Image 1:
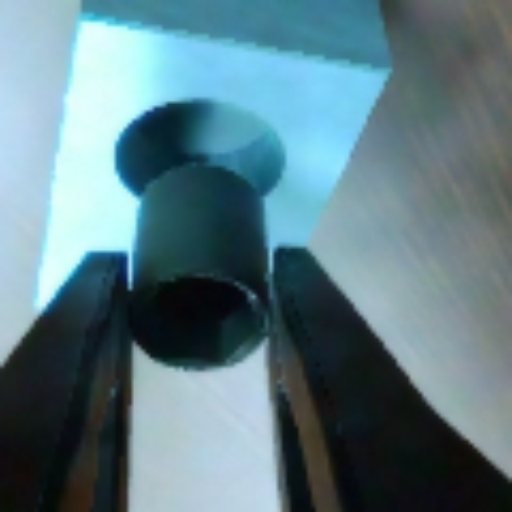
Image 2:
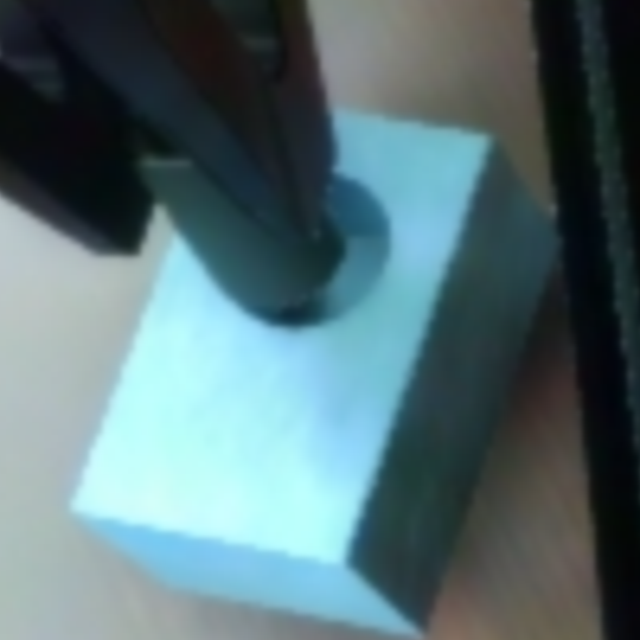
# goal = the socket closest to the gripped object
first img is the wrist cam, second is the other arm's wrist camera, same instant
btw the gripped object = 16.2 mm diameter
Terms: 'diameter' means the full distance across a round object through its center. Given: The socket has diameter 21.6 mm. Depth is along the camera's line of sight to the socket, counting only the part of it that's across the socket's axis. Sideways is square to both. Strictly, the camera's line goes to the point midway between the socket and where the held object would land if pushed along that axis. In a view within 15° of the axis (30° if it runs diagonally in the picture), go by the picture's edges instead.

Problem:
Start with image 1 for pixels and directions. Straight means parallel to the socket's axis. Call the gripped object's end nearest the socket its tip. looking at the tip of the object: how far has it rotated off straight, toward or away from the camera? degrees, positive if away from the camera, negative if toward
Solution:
+13°

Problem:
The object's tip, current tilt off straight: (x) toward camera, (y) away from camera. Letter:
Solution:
y

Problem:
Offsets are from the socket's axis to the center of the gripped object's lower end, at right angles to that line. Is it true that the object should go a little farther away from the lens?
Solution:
No

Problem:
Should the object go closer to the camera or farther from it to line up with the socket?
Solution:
Closer
